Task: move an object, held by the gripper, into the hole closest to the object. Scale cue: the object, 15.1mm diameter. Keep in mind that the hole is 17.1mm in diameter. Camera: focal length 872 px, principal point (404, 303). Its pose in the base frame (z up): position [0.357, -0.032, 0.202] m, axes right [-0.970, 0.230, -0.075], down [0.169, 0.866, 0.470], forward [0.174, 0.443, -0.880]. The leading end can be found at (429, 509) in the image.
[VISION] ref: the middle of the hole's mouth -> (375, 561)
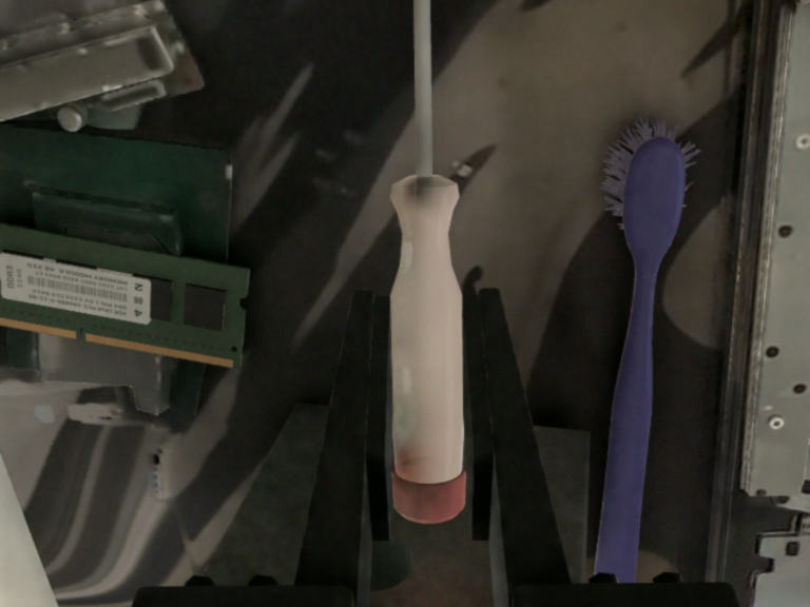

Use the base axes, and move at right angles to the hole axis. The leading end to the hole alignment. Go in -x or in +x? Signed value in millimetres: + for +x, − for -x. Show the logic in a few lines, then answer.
Move right ≈ -12.0 mm, along [-0.97, 0.20, -0.11]
Move away from the camera ≈ 3.8 mm, along [0.11, -0.02, -0.99]
x: -12.0 × -0.97 + 3.8 × 0.11 = 12.1 mm
So: 12.1
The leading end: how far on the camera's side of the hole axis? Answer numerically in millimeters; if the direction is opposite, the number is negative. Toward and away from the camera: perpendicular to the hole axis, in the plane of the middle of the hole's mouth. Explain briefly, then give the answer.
Leading end at (429, 509), hole at (375, 561)
Gap along the axis ≈ 17.3 mm
Pushed straight in, it lands at (430, 571)
Its miss has a component of 12.7 px towards the camera
Scale that way ≈ 3.38 px/mm
Offset = 12.7 / 3.38 = 3.8 mm
So: 3.8
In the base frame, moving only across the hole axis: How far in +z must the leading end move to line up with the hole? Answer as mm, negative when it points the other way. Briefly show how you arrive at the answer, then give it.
Move right ≈ -12.0 mm, along [-0.97, 0.20, -0.11]
Move away from the camera ≈ 3.8 mm, along [0.11, -0.02, -0.99]
z: -12.0 × -0.11 + 3.8 × -0.99 = -2.4 mm
So: -2.4
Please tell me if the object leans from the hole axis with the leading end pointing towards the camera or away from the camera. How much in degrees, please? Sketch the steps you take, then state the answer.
If it were straight, the object would be seen about 49° from end-on
It's seen about 63° from end-on
Its back end leans 63 - 49 = 14° away from the camera, so its leading end points towards the camera
So: towards, 14°
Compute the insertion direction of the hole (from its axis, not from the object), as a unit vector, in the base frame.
[0.20, 0.98, 0.00]
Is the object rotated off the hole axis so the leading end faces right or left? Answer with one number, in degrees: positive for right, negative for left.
-1
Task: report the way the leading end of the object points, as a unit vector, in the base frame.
[0.19, 0.95, 0.25]
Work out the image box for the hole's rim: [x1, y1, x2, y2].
[336, 533, 414, 591]
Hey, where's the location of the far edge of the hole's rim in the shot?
(374, 533)
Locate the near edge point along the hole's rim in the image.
(375, 591)
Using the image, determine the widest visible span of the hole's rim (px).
78 px
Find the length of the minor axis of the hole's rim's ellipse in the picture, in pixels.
57 px
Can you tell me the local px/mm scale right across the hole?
4.6
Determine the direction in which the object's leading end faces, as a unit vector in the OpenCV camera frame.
[0.02, 0.97, 0.23]
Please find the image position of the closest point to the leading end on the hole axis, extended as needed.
(371, 500)
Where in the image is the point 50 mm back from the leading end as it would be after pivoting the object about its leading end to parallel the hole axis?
(424, 295)
